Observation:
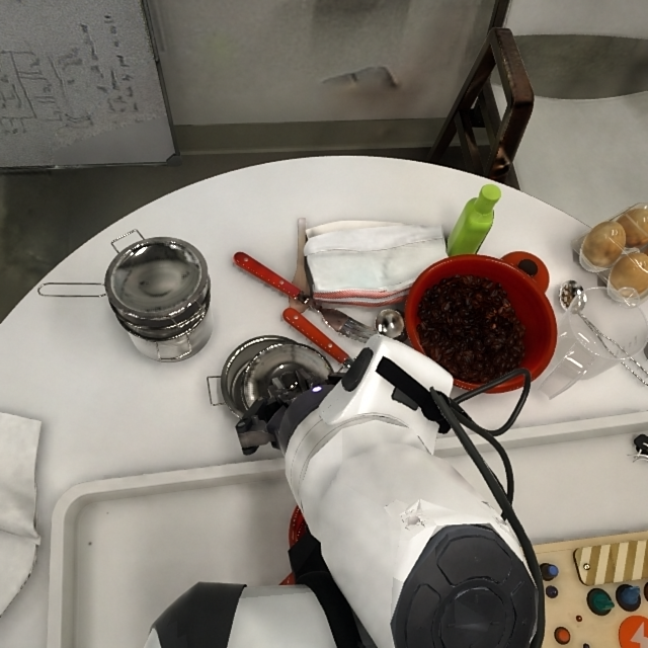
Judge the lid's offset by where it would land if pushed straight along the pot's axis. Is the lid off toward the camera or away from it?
toward
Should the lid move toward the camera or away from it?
away
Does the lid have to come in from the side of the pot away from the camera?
No
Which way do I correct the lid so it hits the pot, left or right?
left
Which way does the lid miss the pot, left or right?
right
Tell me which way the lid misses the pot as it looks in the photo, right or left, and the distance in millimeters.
Right, 18.8 millimeters
